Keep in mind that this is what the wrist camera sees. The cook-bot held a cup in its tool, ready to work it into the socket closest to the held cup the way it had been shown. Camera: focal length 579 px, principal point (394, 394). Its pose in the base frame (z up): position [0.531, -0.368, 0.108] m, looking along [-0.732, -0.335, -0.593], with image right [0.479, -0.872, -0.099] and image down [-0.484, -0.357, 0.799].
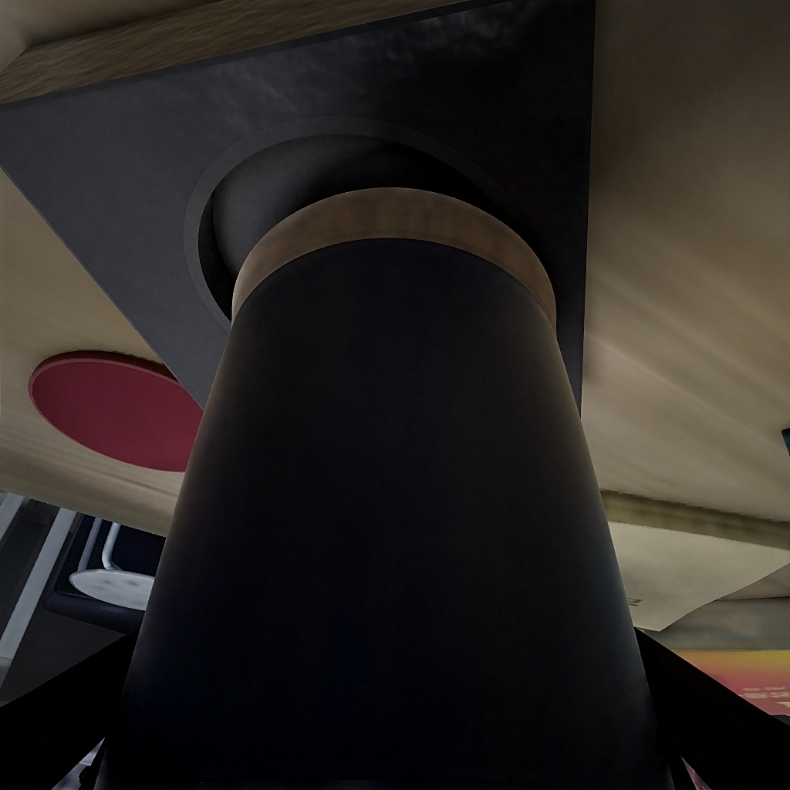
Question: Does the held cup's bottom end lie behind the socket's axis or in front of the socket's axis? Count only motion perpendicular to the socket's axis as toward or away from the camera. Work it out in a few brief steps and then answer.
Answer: Leading end at (394, 328), socket at (360, 289)
Gap along the axis ≈ 6.6 mm
Pushed straight in, it lands at (396, 310)
Its miss has a component of 14.2 px away from the viewer
Scale that way ≈ 2.74 px/mm
Offset = 14.2 / 2.74 = 5.2 mm
Final answer: Behind

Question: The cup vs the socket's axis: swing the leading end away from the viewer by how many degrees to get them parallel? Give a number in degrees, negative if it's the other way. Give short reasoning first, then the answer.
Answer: If it were straight, the cup would be seen about 47° from end-on
It's seen about 43° from end-on
Its rear end leans 47 - 43 = 4° toward the viewer, so its leading end points away from the viewer
Final answer: -4

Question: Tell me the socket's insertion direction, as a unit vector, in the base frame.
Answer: [0.00, 0.00, -1.00]

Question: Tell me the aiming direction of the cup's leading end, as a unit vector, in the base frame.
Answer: [-0.11, 0.04, -0.99]

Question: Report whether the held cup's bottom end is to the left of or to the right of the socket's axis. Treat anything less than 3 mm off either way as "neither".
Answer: Right

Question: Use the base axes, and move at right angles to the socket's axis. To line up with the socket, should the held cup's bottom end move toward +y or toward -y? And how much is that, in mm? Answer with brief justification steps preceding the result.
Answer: Move to the right ≈ -10.4 mm, along [0.35, -0.94, 0.00]
Move away from the viewer ≈ -5.2 mm, along [-0.94, -0.35, 0.00]
y: -10.4 × -0.94 + -5.2 × -0.35 = 11.6 mm
Final answer: +y, 11.6 mm

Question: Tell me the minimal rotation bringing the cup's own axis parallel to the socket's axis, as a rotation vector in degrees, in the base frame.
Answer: [-2, -6, 0]
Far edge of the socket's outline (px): (348, 386)
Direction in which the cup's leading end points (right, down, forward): [0.02, -0.76, 0.65]
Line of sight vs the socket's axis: 44°
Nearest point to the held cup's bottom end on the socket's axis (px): (356, 307)
